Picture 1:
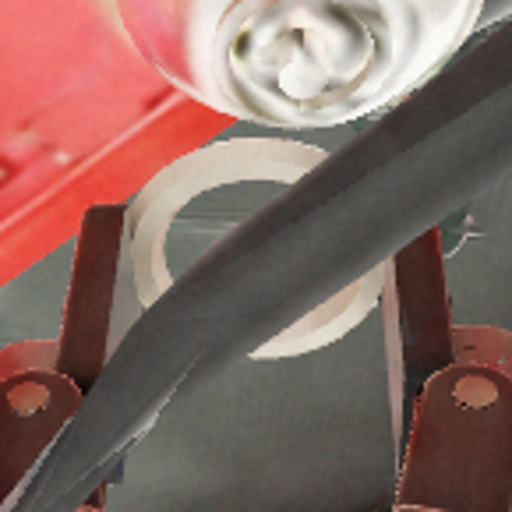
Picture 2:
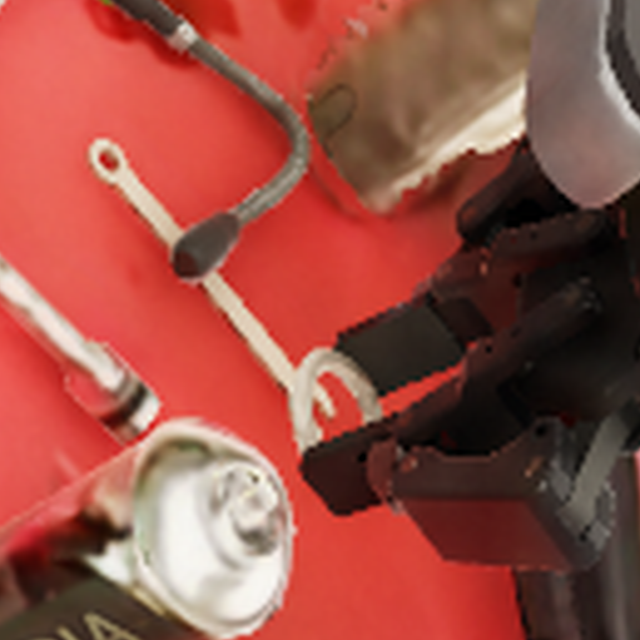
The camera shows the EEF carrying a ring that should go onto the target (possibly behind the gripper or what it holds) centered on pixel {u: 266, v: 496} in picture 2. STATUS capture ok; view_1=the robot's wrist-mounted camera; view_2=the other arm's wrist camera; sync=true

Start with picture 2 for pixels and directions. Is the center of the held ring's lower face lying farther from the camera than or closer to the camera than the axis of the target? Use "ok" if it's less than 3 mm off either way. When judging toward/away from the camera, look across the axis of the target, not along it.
farther
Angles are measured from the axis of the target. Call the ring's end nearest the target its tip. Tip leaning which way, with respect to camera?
Toward the camera.
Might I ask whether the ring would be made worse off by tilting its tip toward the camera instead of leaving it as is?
Yes
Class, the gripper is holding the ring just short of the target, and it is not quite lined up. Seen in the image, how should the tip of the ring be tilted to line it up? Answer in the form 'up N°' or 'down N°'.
down 7°
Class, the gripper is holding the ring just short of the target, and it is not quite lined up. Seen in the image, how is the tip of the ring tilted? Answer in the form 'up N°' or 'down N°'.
up 7°
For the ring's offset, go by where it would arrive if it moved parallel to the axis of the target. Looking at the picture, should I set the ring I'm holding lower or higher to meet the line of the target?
lower
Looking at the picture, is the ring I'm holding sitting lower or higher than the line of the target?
higher
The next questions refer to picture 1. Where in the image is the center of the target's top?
(303, 79)
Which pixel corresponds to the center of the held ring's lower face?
(258, 242)
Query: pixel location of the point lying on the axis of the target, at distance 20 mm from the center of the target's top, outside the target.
(306, 164)
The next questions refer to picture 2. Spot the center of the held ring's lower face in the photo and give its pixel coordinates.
(332, 426)
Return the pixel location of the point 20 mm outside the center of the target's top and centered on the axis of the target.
(310, 471)
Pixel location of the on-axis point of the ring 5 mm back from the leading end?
(345, 421)
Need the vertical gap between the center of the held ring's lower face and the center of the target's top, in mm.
32 mm
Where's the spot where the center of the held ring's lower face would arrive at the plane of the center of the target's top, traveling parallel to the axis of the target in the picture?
(263, 466)
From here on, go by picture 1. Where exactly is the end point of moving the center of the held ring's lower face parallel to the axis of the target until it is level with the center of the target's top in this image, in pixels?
(258, 101)
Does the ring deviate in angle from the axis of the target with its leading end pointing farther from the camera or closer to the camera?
farther
